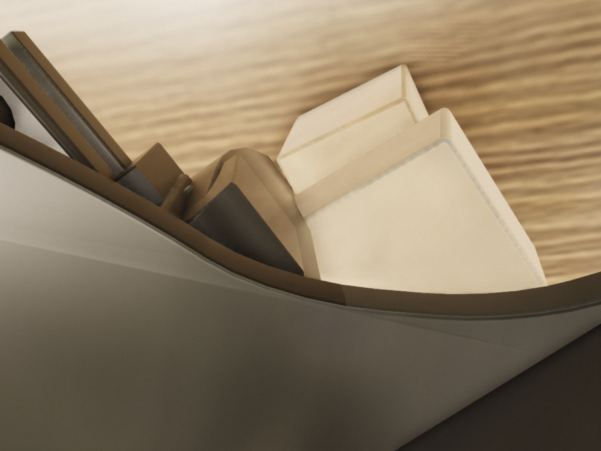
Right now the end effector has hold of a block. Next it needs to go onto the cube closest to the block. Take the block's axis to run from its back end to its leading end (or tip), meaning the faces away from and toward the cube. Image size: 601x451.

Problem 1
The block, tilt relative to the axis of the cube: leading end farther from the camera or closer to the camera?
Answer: Closer
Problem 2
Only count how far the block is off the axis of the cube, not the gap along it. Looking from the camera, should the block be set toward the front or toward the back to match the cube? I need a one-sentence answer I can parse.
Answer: It should be set toward the front.
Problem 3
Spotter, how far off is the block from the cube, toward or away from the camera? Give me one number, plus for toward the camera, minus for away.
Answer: -4.1 mm
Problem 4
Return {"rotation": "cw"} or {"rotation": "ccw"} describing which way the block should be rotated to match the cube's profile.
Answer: {"rotation": "cw"}
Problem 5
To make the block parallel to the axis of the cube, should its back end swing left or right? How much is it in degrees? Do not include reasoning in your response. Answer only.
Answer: Right, 2.0 deg
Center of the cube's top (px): (368, 189)
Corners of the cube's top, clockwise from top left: (272, 158), (407, 94), (465, 219), (335, 269)
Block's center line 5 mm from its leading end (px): (329, 279)
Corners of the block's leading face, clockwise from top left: (160, 274), (446, 103), (537, 250), (251, 380)
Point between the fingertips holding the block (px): (287, 299)
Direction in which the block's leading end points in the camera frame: [0.19, -0.46, 0.87]
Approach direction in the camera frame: [0.15, -0.43, 0.89]
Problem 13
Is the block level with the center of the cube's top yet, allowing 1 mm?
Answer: No
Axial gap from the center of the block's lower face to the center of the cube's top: 26.5 mm
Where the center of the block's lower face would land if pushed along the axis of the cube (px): (346, 203)
